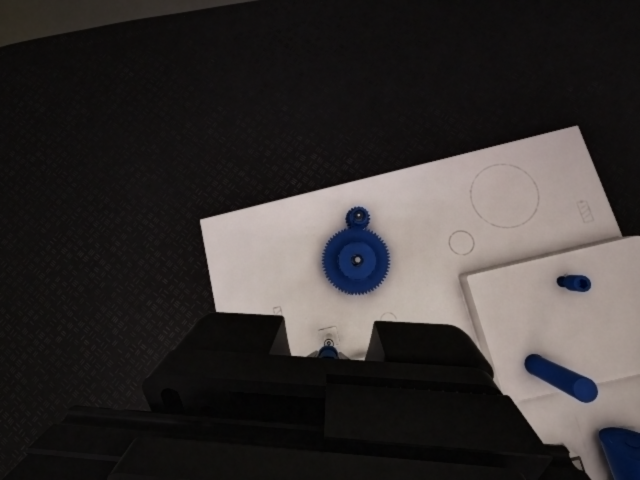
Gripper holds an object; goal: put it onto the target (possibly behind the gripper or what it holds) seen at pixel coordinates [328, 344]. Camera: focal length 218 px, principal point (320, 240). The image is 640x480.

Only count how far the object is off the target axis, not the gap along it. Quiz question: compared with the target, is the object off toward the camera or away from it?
Toward it
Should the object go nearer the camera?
No
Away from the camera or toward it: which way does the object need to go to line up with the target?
away
